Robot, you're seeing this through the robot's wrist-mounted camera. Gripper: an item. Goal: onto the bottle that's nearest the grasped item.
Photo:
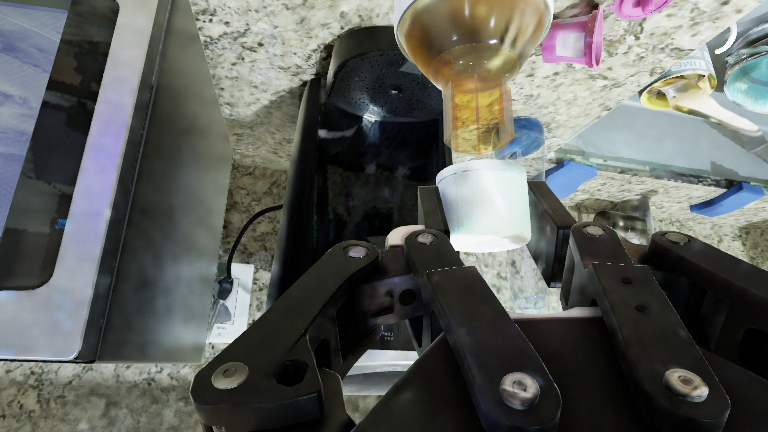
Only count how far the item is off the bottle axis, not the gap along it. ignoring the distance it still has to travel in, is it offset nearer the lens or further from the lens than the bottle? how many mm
nearer the lens, 8.1 mm
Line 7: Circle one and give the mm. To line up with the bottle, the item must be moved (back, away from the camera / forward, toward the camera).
Back, away from the camera, 8.1 mm
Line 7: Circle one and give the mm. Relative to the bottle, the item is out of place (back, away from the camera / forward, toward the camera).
Forward, toward the camera, 8.1 mm
